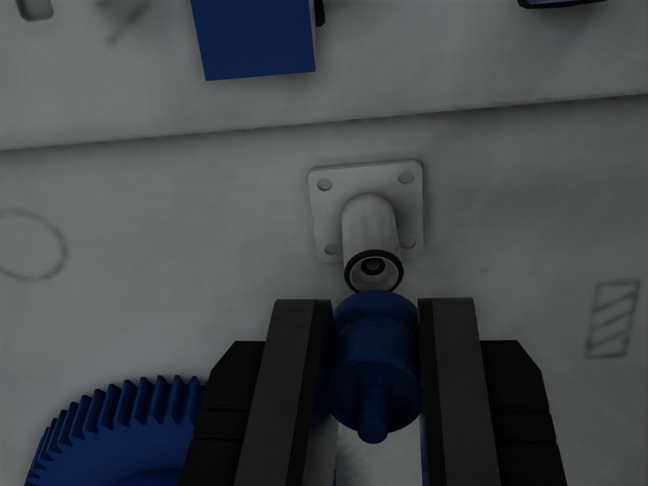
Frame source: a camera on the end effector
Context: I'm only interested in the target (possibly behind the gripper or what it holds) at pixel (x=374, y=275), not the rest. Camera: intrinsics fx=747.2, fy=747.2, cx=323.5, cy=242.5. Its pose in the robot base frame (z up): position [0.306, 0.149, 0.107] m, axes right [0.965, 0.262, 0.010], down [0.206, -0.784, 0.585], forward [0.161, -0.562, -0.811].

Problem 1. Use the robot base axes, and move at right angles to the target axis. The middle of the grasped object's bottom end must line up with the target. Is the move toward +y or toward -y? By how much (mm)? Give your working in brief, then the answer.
Move to the right ≈ 0.4 mm, along [0.93, 0.37, 0.00]
Move further from the camera ≈ -5.7 mm, along [0.37, -0.93, 0.00]
y: 0.4 × 0.37 + -5.7 × -0.93 = 5.4 mm
So: +y, 5.4 mm
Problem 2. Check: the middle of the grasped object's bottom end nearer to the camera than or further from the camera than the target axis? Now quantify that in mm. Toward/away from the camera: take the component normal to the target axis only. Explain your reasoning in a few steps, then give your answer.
Leading end at (376, 330), target at (374, 275)
Gap along the axis ≈ 5.1 mm
Pushed straight on, it lands at (374, 306)
Its miss has a component of 30.7 px further from the camera
Scale that way ≈ 5.4 px/mm
Offset = 30.7 / 5.4 = 5.7 mm
So: Further, 5.7 mm
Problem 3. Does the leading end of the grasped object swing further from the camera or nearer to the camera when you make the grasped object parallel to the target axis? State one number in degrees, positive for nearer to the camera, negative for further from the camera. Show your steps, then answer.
Leading end at (376, 330)
20 mm back along its center line: (372, 424)
If it were straight, that would be at (388, 446)
The difference has a component of 20.2 px nearer to the camera
At about 5.65 px/mm, that's 20.2 / 5.65 = 3.6 mm
Its back end leans asin(3.6 / 20) = 10° that way, so its leading end points further from the camera
So: 10
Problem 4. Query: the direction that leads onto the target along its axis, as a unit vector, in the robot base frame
[0.00, 0.00, -1.00]
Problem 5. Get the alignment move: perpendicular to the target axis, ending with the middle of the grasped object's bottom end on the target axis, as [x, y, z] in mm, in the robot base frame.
[-1.8, 5.4, 0.0]
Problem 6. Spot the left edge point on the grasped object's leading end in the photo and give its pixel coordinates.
(328, 333)
